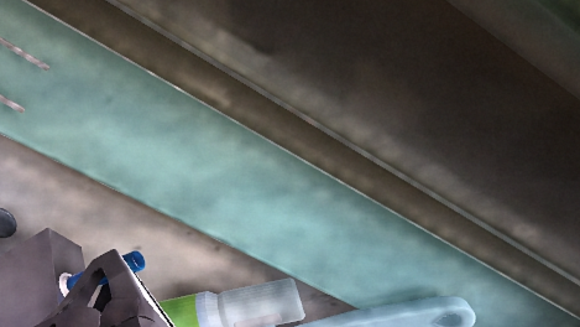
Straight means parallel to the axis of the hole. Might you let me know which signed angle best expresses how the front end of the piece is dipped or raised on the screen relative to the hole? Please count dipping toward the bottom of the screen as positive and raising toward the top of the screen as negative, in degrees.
-5°
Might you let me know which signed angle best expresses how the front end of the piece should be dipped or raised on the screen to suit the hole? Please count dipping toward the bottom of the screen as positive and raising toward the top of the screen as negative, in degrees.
+5°
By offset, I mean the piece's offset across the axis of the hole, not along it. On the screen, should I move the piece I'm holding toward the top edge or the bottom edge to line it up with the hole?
bottom
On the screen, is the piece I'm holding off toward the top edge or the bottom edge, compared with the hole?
top
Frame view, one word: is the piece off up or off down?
up
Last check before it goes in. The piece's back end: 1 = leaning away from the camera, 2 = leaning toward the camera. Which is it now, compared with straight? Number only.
2
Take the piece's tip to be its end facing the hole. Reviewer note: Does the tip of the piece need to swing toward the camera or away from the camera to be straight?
The tip needs to swing 8° toward the camera.
